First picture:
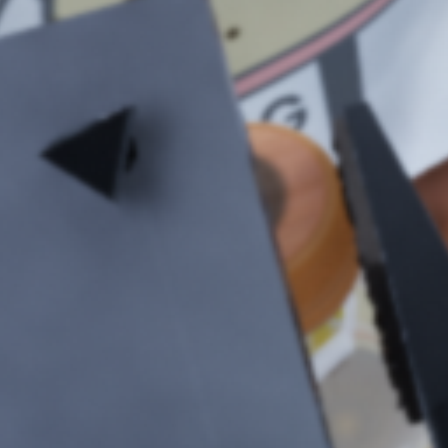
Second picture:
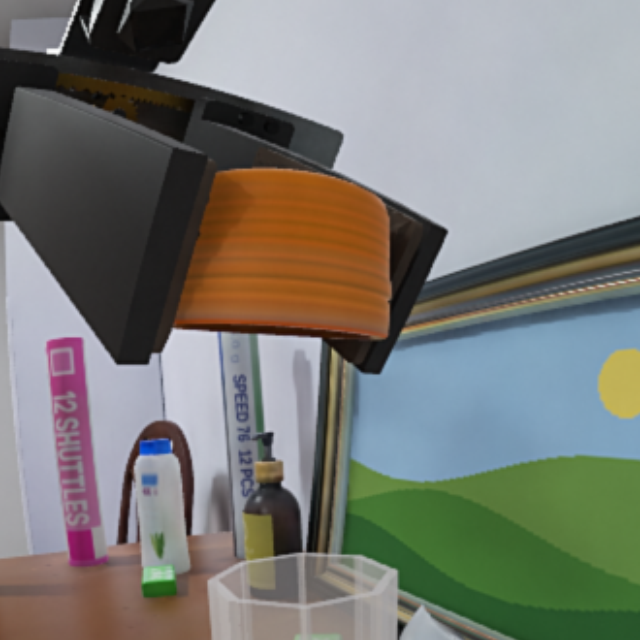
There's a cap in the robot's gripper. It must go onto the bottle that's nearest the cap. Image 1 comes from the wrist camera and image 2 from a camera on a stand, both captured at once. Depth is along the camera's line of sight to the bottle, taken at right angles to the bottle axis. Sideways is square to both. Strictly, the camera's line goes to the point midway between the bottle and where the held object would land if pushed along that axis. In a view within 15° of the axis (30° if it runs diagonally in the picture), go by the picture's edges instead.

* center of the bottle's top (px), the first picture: (289, 305)
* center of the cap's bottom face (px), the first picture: (267, 260)
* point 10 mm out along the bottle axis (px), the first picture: (282, 290)
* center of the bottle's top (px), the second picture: (302, 576)
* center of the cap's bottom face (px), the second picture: (271, 331)
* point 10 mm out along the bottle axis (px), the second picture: (299, 505)
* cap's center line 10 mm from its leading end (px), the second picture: (274, 259)
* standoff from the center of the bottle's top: 33.8 mm
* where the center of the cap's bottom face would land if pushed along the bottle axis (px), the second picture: (287, 573)
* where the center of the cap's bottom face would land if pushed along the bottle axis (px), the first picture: (294, 318)
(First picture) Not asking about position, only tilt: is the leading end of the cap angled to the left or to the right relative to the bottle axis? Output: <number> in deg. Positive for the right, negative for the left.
0
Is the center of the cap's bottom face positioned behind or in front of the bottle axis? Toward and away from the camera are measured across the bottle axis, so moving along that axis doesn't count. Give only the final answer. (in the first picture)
in front
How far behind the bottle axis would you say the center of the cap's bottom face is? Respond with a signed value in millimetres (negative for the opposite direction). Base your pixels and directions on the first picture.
-2.9
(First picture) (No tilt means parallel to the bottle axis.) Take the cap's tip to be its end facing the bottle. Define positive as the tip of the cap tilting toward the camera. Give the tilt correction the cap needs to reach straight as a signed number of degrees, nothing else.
-10
